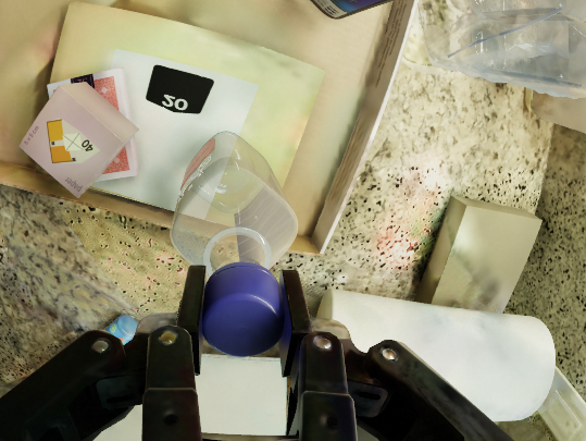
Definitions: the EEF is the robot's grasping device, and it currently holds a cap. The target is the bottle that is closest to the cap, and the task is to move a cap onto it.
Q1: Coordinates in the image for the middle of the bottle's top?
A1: [239, 279]
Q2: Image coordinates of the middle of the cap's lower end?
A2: [242, 292]
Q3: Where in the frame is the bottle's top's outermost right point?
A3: [266, 276]
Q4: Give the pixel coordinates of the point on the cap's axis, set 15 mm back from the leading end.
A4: [242, 317]
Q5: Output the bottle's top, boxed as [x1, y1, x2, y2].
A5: [213, 257, 266, 300]
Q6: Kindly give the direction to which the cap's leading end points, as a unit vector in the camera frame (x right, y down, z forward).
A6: [0.01, -0.41, 0.91]
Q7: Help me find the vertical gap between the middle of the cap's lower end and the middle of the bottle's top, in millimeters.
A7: 17.4
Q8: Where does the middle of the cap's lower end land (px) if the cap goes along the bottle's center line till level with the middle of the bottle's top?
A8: [239, 269]
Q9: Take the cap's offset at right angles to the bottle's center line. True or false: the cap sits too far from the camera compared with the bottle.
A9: False
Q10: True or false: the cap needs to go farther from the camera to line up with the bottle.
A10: True
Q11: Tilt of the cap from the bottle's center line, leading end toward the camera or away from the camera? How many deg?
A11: 0.5 degrees away
